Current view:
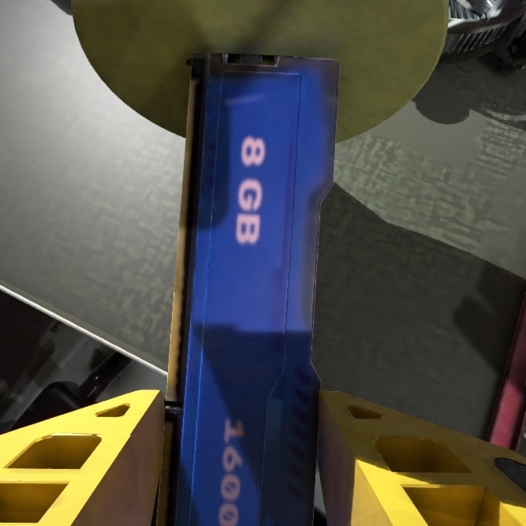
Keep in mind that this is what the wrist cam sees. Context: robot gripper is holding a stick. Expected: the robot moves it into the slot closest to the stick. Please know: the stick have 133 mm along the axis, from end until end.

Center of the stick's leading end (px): [264, 57]
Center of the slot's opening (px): [253, 65]
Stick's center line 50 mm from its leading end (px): [249, 277]
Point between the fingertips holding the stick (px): [239, 411]
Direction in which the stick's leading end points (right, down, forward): [0.07, -1.00, 0.05]
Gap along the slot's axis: 2.5 mm
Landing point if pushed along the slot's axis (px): [264, 48]

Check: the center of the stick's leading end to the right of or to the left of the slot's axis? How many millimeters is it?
Right, 2.2 mm

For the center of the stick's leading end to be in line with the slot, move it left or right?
Left

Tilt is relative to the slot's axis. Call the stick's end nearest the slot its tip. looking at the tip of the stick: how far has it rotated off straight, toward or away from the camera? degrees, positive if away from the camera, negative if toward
-17.6°

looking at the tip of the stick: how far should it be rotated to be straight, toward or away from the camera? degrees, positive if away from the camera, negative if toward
+17.6°

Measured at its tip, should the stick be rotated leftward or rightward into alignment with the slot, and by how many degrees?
Rightward, 1.5°

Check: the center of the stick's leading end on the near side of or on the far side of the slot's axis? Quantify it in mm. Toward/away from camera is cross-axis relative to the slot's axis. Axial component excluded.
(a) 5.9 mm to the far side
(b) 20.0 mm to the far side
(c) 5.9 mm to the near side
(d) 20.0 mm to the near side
c

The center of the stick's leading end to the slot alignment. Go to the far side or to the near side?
Far side
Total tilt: 17.7°
